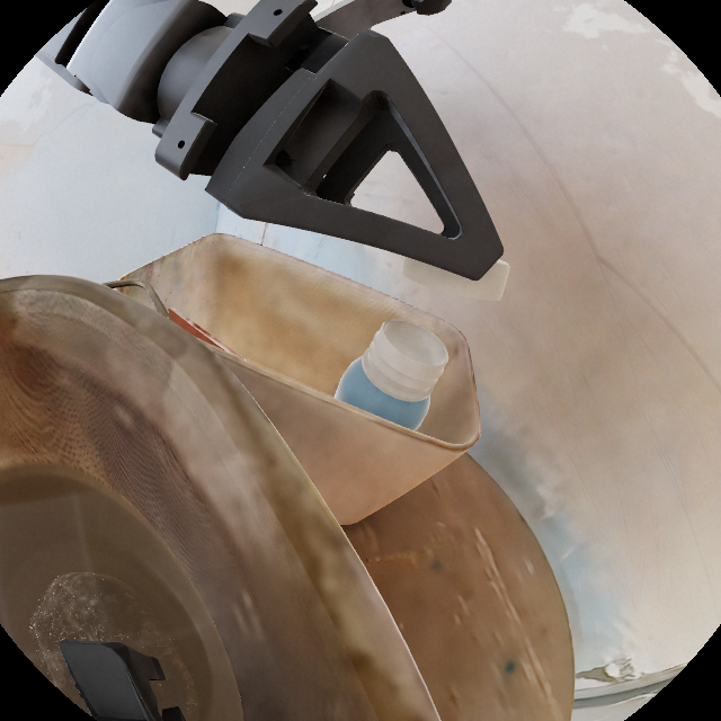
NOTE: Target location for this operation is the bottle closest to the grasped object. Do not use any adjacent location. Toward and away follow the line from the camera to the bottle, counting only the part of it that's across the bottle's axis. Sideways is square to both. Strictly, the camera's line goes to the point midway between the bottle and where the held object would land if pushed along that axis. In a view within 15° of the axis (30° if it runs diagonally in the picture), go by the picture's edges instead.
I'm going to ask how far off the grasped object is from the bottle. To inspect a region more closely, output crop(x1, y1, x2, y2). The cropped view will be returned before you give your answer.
crop(290, 200, 510, 420)
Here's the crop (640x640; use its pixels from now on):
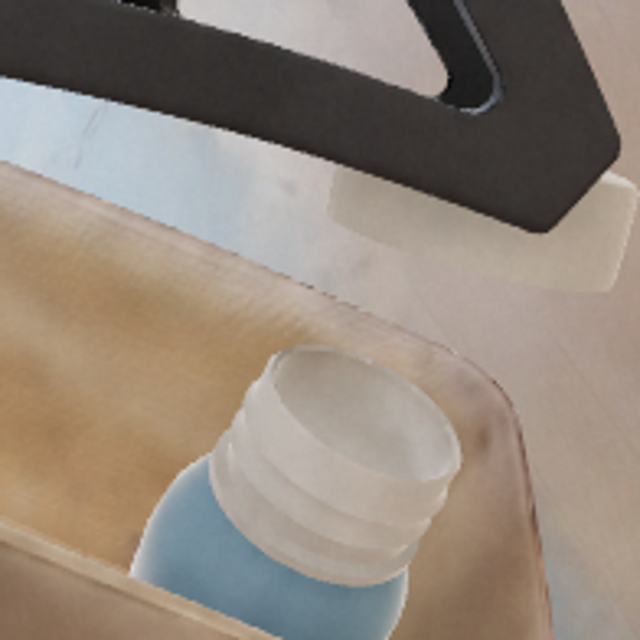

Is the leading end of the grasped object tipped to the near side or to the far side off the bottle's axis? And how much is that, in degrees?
6° to the near side

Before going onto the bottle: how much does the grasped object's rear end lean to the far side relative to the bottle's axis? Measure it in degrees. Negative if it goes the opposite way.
6

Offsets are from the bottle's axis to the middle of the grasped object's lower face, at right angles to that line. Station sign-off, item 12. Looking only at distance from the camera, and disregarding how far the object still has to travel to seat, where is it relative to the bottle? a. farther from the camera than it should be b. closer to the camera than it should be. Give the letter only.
b

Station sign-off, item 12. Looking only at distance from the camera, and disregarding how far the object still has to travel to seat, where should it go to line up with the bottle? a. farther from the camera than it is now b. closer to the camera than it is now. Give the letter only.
a

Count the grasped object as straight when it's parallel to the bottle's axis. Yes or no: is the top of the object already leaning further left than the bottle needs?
yes
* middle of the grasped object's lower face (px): [470, 241]
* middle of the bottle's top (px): [368, 407]
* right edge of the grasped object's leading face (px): [613, 283]
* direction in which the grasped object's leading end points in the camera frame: [-0.15, 0.88, 0.45]
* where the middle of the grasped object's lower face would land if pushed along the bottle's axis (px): [365, 426]
